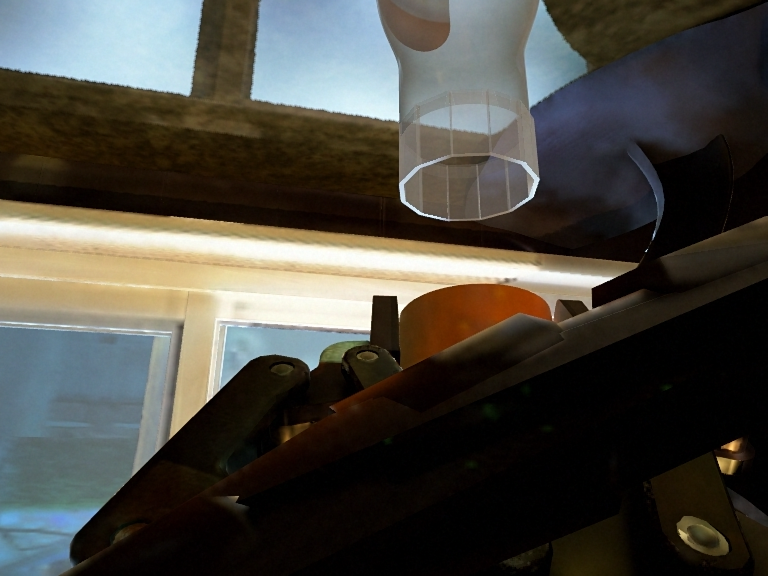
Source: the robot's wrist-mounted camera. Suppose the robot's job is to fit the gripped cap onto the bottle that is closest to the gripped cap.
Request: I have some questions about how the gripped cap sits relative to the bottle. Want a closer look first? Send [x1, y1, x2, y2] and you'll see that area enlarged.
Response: [330, 80, 630, 380]
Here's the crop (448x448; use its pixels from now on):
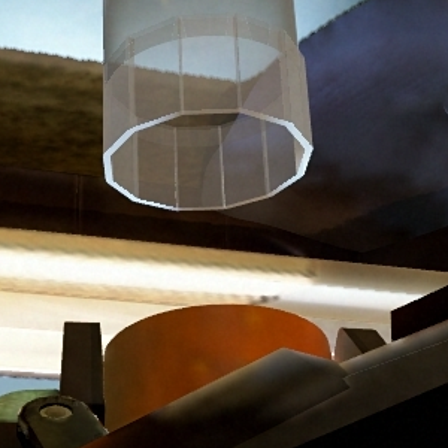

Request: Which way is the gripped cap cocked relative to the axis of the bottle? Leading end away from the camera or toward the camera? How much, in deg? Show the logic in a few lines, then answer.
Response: If it were straight, the gripped cap would be seen about 74° from end-on
It's seen about 66° from end-on
Its tail end leans 74 - 66 = 8° toward the camera, so its leading end points away from the camera
=> away, 8°

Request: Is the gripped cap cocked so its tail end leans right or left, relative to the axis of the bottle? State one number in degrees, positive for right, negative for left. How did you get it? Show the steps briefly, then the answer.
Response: Leading end at x=214, y=355
10 mm back along its center line: x=217, y=401
If it were straight, that would be at x=216, y=403
The difference has a component of 0.9 px right
At about 5.11 px/mm, that's 0.9 / 5.11 = 0.2 mm
Its tail end leans asin(0.2 / 10) = 1° that way, so its leading end points left
=> 1

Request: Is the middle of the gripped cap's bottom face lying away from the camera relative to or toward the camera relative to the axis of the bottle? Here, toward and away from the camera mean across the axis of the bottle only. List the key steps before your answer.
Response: Leading end at x=214, y=355, bottle at x=205, y=165
Gap along the axis ≈ 34.1 mm
Pushed straight on, it lands at x=207, y=203
Its miss has a component of 37.6 px away from the camera
Scale that way ≈ 2.25 px/mm
Offset = 37.6 / 2.25 = 16.7 mm
=> away

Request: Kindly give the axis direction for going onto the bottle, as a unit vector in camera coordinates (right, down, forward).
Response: [0.01, -0.94, 0.33]
